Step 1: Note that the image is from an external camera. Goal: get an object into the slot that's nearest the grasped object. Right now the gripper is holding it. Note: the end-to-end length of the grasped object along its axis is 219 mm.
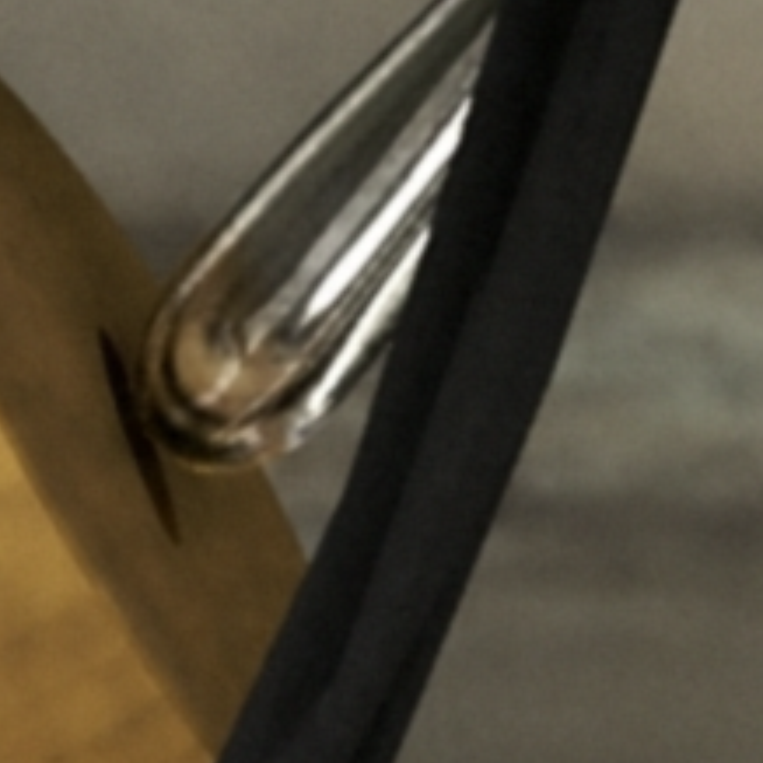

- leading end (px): (160, 445)
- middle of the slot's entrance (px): (138, 436)
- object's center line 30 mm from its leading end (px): (414, 146)
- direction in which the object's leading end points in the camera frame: [-0.65, 0.76, 0.05]
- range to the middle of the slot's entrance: 56.0 cm
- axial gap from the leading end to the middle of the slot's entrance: 2 mm
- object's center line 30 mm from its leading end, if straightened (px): (498, 256)
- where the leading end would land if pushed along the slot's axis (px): (140, 456)
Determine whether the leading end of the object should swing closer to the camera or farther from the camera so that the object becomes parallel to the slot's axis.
farther
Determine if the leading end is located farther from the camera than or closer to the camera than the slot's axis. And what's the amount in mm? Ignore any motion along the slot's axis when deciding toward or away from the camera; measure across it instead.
closer, 3 mm
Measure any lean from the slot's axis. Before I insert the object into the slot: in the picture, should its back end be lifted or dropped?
Dropped
